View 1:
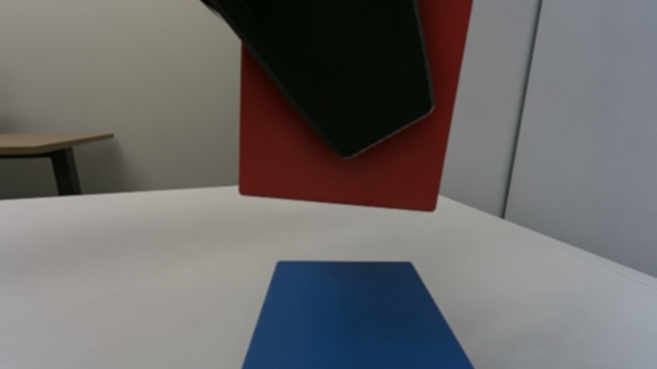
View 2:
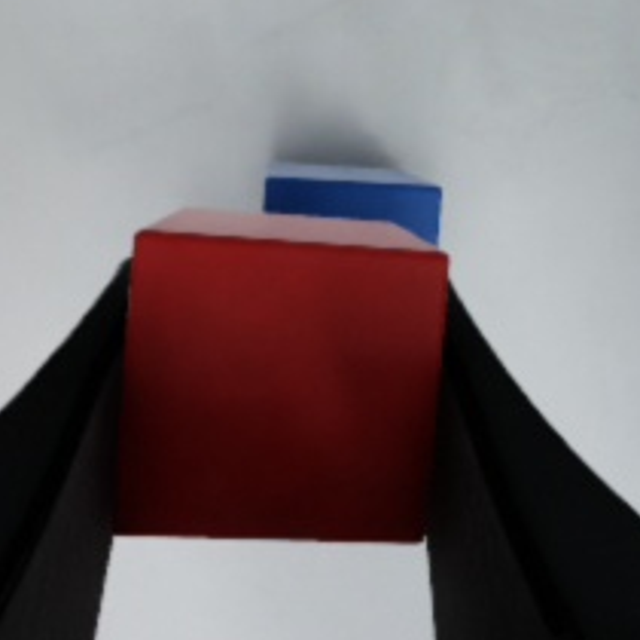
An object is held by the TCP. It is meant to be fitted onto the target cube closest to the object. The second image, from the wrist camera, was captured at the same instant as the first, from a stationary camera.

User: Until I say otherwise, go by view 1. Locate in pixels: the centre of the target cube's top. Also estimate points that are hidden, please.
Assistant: (350,303)

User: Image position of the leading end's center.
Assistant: (335,183)

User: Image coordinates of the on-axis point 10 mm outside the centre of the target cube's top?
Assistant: (351,270)

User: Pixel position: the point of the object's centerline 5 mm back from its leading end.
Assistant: (337,167)

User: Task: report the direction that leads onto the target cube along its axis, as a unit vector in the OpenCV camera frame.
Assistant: [-0.01, 0.97, 0.24]

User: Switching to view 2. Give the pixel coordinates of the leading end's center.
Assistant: (281,316)

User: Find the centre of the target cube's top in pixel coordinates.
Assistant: (349,270)

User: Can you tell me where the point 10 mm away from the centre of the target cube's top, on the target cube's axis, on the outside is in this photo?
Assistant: (354,279)

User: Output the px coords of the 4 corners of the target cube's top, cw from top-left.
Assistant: (264,176), (444,186), (429,358), (254,354)

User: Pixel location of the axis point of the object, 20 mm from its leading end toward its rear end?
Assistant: (282,341)

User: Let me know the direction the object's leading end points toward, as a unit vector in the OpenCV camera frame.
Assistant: [-0.09, -0.04, 0.99]

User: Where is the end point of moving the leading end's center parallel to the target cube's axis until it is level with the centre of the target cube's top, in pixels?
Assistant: (279,281)

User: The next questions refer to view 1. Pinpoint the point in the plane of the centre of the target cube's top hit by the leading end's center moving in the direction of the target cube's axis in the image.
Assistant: (333,267)

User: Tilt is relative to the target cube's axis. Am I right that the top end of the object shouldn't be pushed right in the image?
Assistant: Yes

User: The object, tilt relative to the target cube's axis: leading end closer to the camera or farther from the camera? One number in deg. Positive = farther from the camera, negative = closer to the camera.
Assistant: -1

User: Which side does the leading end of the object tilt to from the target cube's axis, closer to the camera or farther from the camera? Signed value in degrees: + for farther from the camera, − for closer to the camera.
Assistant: -1

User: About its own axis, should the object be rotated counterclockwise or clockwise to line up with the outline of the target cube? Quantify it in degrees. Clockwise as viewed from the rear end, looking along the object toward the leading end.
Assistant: 1° counterclockwise

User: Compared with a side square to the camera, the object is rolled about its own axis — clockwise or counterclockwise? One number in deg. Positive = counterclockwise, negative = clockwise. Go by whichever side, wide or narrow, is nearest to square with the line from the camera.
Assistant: 2

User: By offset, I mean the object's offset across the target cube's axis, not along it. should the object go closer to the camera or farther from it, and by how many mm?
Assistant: closer to the camera, 19 mm

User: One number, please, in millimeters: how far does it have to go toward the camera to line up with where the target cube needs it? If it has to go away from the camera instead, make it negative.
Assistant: +19 mm
